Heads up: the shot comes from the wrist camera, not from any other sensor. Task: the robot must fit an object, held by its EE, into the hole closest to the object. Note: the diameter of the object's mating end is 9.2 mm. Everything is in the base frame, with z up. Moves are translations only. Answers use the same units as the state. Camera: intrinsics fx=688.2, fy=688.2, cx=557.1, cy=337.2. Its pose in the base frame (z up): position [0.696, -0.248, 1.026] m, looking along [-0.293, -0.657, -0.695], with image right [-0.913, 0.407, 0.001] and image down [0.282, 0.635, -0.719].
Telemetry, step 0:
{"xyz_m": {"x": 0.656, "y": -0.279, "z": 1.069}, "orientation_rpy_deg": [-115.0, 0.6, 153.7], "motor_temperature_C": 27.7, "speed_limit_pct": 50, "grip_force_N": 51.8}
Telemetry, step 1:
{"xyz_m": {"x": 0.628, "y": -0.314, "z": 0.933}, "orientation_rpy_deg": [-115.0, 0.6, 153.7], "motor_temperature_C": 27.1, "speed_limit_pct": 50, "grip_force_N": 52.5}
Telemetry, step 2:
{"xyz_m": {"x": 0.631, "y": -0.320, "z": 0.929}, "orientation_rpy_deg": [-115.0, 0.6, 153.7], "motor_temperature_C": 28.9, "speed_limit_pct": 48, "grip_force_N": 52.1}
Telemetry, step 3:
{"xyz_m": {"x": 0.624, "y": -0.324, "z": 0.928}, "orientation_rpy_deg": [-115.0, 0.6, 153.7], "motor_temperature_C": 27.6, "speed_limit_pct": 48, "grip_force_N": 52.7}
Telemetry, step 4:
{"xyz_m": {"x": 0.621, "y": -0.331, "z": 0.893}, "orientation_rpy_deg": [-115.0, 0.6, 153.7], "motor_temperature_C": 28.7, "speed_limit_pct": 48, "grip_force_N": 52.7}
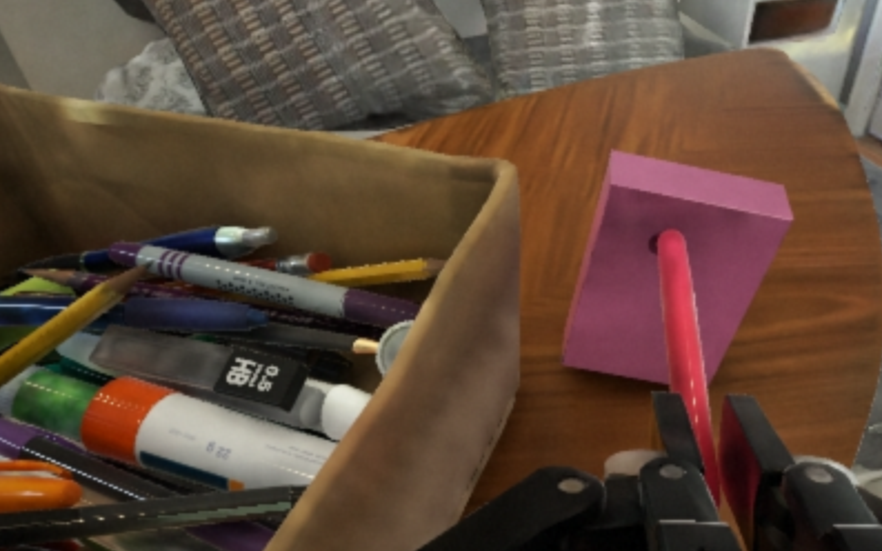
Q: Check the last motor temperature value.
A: 28.7 C
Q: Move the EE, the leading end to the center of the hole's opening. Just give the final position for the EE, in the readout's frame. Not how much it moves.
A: {"x": 0.617, "y": -0.340, "z": 0.883}
